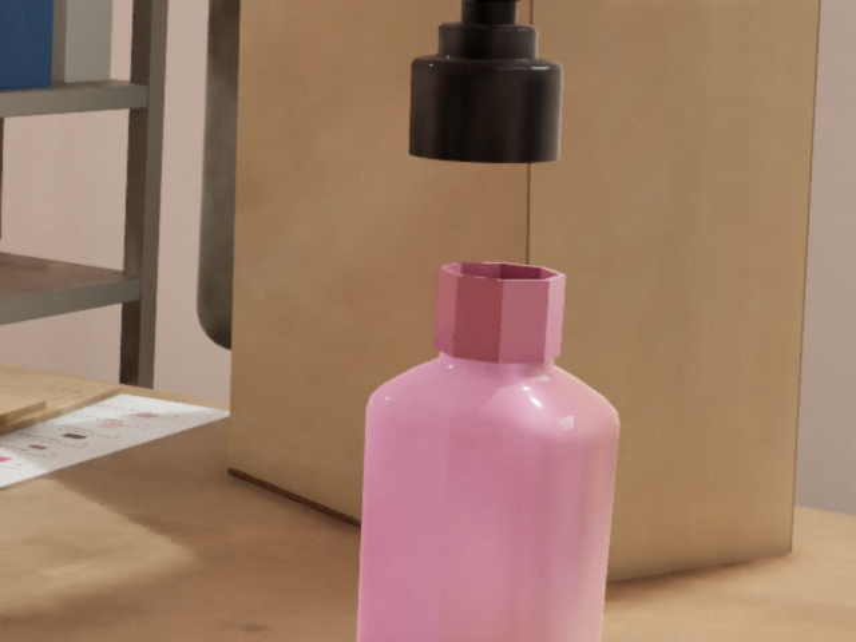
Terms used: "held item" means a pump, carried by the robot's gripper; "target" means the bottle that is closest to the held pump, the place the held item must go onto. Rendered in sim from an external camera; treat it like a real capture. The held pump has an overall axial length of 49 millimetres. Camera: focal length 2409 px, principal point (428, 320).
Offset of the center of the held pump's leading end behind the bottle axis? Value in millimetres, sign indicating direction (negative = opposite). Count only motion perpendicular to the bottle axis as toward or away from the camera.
2.7

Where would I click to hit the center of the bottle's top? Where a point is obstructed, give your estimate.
(502, 271)

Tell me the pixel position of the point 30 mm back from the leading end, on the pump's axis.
(488, 25)

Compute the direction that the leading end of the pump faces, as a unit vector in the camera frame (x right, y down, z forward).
[-0.03, 0.99, 0.17]

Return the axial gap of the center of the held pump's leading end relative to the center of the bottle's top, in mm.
26.6 mm

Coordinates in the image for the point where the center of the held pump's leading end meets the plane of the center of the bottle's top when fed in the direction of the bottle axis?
(477, 267)

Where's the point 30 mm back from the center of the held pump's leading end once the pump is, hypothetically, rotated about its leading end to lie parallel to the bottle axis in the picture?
(491, 26)
